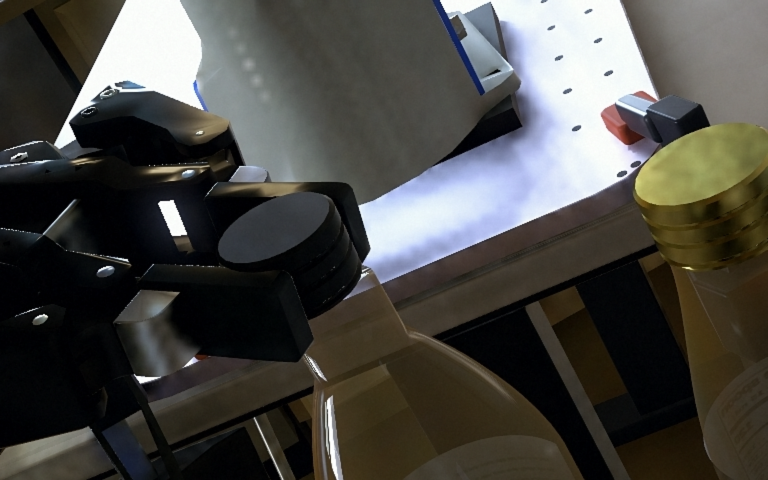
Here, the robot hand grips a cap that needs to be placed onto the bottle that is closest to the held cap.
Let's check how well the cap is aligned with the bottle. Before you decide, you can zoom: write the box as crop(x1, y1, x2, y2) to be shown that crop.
crop(220, 200, 420, 400)
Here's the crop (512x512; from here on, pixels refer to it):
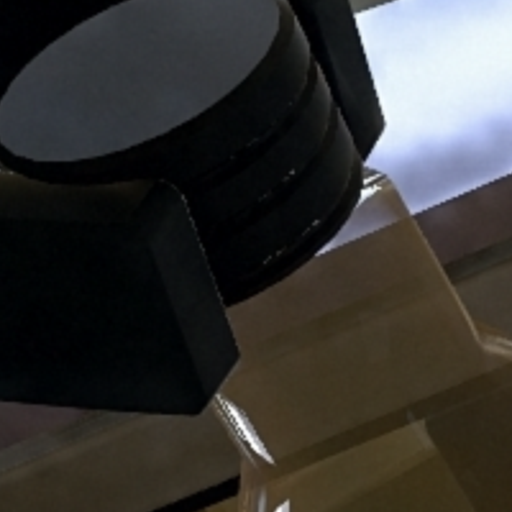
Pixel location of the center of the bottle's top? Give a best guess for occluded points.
[275, 251]
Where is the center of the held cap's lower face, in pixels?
[215, 227]
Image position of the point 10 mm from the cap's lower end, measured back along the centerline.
[172, 140]
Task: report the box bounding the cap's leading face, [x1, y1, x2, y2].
[67, 130, 365, 330]
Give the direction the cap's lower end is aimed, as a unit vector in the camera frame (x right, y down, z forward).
[0.36, 0.80, 0.48]
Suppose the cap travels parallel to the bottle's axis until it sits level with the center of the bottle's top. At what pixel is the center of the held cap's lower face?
[238, 265]
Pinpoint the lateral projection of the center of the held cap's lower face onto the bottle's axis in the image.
[252, 213]
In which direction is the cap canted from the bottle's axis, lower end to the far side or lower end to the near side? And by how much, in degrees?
3° to the far side
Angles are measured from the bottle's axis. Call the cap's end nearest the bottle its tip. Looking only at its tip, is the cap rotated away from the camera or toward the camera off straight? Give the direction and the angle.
Away from the camera, 3°
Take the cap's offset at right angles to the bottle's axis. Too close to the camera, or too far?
Too far.
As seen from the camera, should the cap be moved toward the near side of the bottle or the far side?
near
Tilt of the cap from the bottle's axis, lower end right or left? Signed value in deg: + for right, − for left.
-4
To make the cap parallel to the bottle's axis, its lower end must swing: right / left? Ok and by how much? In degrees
4° right
